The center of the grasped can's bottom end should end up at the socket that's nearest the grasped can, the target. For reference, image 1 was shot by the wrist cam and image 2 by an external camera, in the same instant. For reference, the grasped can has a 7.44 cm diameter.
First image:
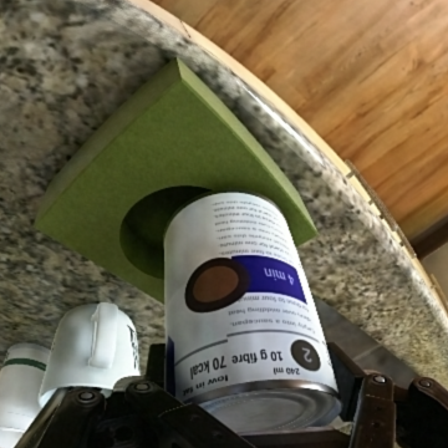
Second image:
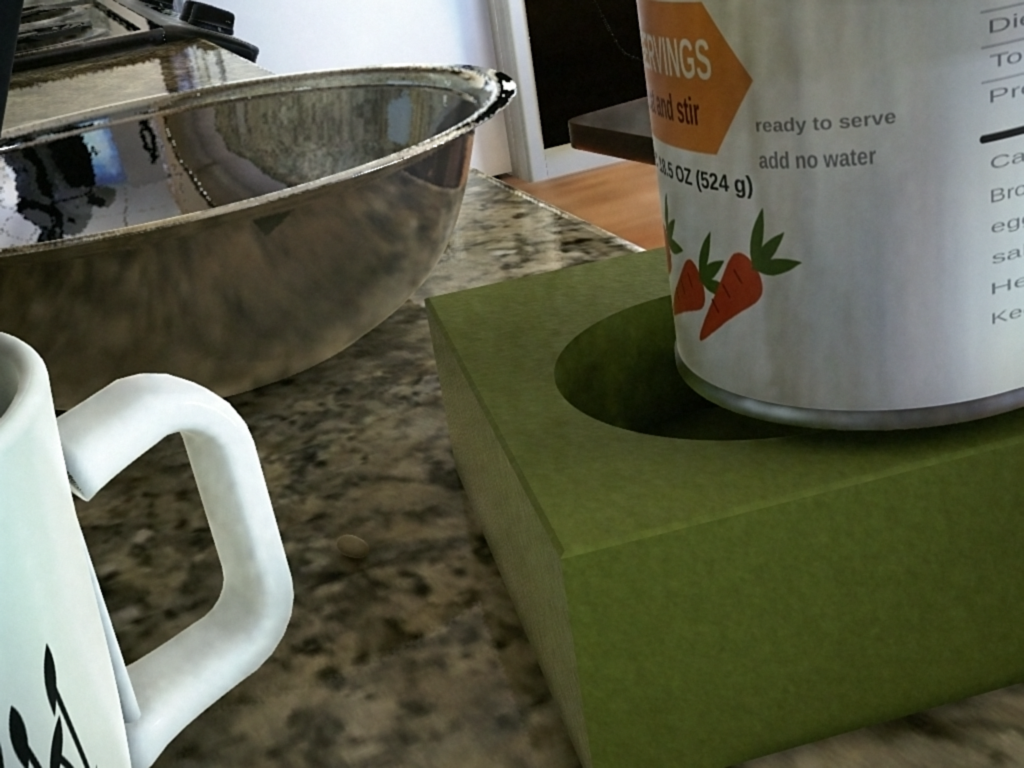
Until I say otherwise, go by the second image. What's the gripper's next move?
Shift the grasped can 24.4 mm to the left and 6.9 mm further from the camera. Then slide it straight in.

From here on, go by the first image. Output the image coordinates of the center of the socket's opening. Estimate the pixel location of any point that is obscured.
(183, 238)

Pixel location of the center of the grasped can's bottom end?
(226, 240)

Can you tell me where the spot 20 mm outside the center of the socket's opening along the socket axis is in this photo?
(185, 262)

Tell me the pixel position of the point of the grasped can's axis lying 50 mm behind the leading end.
(238, 307)

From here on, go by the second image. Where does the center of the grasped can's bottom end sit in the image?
(879, 339)

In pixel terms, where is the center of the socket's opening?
(746, 350)

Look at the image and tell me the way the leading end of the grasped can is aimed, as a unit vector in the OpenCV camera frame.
[0.16, 0.91, 0.39]

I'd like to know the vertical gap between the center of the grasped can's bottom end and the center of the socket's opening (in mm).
3.5 mm

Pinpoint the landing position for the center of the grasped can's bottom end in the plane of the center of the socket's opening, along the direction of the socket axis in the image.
(880, 357)

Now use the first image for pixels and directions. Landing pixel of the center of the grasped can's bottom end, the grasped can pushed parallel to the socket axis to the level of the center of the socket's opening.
(225, 236)

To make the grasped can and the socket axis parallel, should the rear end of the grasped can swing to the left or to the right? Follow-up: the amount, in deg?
right, 1°
